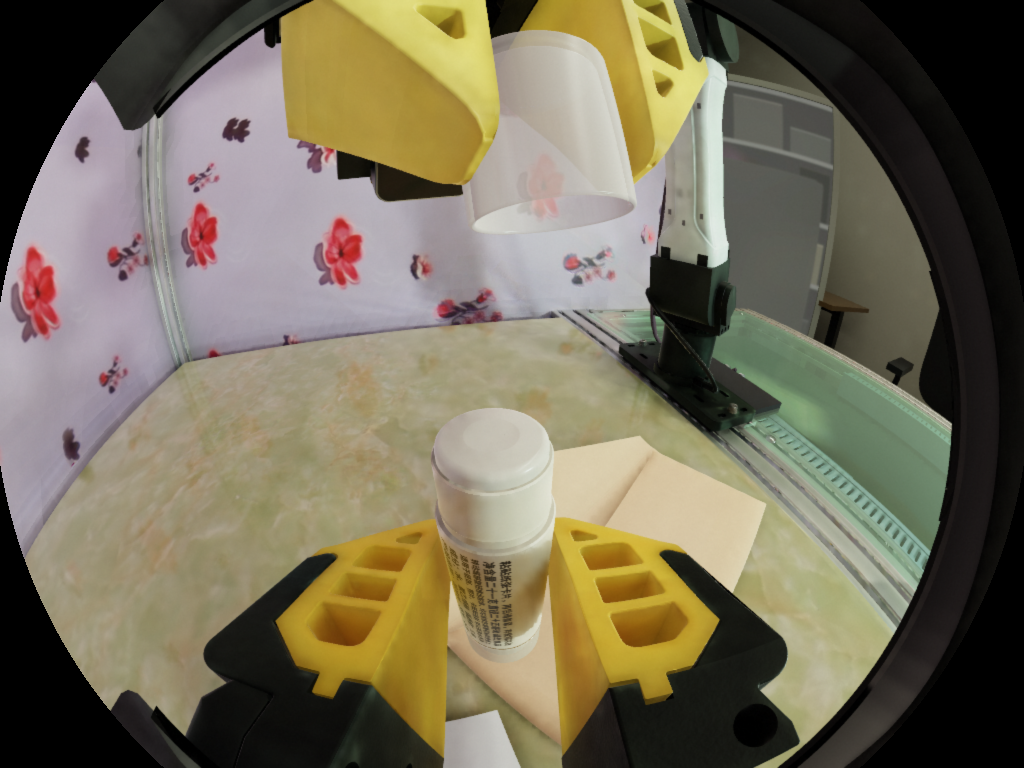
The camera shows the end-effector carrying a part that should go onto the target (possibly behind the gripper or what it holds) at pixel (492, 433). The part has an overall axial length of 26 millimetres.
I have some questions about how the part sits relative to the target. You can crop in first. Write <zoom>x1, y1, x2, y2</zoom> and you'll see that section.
<zoom>280, 20, 850, 590</zoom>
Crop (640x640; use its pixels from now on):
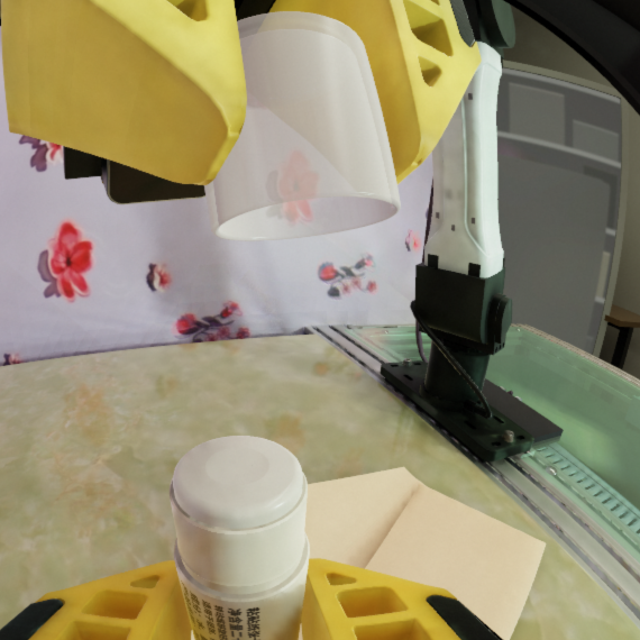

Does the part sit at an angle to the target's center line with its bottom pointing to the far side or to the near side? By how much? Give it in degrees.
near side, 14°

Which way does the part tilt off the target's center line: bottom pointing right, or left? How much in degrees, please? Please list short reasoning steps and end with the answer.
Bottom at [306, 222]
20 mm back along its center line: [283, 95]
If it were straight, that would be at [308, 82]
The difference has a component of 23.2 px left
At about 7.37 px/mm, that's 23.2 / 7.37 = 3.1 mm
Its back end leans asin(3.1 / 20) = 9° that way, so its bottom points right
Answer: right, 9°

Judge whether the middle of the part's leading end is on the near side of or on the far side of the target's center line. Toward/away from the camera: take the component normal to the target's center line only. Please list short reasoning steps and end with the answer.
Bottom at [306, 222], target at [238, 464]
Gap along the axis ≈ 35.8 mm
Pushed straight on, it lands at [295, 450]
Its miss has a component of 15.5 px to the far side
Scale that way ≈ 3.54 px/mm
Offset = 15.5 / 3.54 = 4.4 mm
Answer: far side
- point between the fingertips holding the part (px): [317, 165]
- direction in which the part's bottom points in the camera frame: [0.14, 0.96, 0.24]
